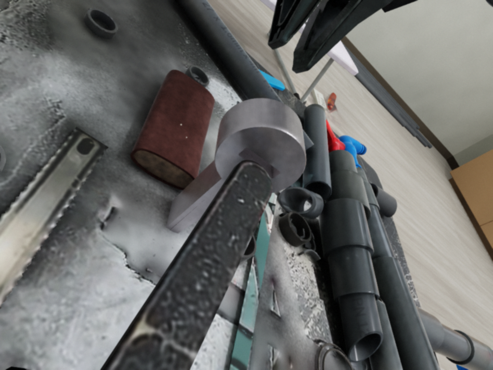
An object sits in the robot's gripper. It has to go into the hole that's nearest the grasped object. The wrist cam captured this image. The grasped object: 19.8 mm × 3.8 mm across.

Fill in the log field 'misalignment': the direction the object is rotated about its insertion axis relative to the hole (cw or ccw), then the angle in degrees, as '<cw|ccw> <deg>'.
ccw 3
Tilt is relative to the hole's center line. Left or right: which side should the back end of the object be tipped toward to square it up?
Right
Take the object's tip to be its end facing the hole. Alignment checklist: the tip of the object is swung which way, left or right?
right
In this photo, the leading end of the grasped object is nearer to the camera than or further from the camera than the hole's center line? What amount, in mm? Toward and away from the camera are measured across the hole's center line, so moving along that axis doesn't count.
0.1 mm further
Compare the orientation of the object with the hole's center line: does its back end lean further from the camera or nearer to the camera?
Nearer
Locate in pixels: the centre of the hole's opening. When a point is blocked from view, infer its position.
(260, 163)
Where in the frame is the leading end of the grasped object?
(260, 168)
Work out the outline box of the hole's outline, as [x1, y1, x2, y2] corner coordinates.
[237, 147, 281, 178]
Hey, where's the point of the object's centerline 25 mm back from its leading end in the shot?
(240, 203)
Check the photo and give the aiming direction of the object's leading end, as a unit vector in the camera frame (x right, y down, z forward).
[0.34, -0.59, 0.73]
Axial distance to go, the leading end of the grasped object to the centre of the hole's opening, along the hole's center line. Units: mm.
3.1 mm
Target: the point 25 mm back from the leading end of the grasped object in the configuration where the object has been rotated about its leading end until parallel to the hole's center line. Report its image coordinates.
(259, 211)
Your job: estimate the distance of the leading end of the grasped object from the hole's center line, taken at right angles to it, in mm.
0.1
